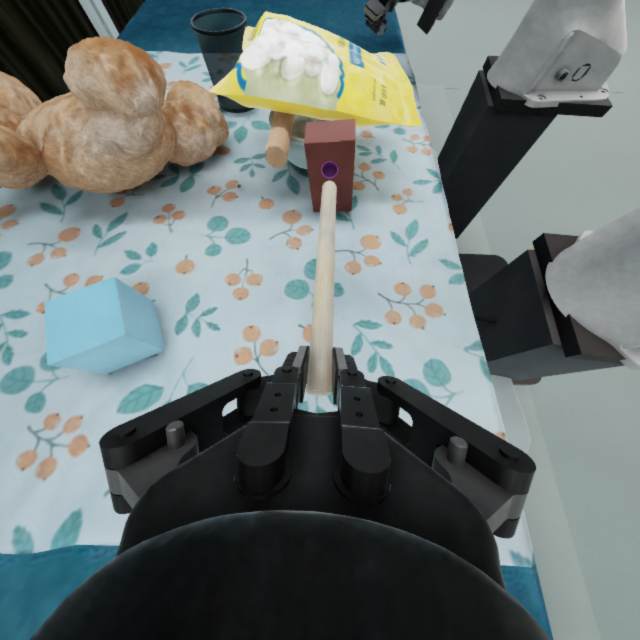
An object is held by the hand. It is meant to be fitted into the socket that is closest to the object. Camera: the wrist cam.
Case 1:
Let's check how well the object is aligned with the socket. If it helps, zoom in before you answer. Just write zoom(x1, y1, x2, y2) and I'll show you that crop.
zoom(250, 110, 380, 240)
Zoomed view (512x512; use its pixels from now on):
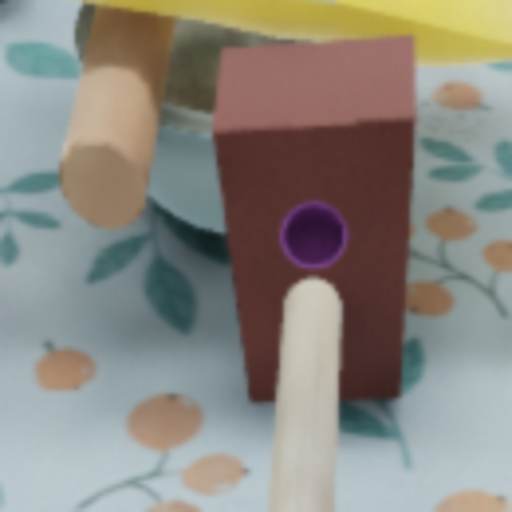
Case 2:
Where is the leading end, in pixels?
(312, 306)
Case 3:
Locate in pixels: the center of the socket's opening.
(314, 236)
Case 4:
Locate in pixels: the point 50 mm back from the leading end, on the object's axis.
(307, 414)
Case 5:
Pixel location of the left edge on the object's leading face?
(284, 305)
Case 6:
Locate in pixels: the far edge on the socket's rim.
(312, 265)
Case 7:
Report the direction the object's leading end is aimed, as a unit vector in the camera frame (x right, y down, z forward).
[0.05, -0.87, 0.49]
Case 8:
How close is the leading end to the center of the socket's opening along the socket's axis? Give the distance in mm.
37 mm
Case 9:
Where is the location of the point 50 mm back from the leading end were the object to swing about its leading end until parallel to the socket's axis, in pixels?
(305, 434)
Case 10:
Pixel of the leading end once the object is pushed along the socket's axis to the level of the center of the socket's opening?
(317, 222)
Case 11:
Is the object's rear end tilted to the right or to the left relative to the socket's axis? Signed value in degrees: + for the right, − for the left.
0
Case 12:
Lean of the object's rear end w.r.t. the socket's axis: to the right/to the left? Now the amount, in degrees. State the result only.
0°
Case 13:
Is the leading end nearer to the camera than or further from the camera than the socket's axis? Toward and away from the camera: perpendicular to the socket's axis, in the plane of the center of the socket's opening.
nearer
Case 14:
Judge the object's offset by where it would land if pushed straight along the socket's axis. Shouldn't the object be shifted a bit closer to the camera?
No
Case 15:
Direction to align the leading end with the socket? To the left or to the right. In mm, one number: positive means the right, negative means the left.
-1
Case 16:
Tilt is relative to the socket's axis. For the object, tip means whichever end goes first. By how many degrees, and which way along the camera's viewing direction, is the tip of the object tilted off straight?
8° away from the camera
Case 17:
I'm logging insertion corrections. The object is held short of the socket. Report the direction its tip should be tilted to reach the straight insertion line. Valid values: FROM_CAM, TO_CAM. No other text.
TO_CAM
